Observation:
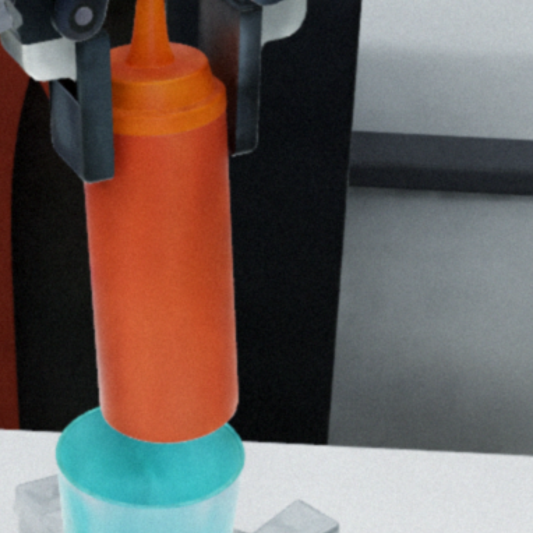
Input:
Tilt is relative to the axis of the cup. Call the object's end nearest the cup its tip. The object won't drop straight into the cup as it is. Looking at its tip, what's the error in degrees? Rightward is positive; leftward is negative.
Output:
+5°

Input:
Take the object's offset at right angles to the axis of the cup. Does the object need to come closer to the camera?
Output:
Yes.

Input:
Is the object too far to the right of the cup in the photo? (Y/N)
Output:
Y

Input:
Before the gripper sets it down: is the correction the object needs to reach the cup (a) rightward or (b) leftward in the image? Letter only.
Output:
b
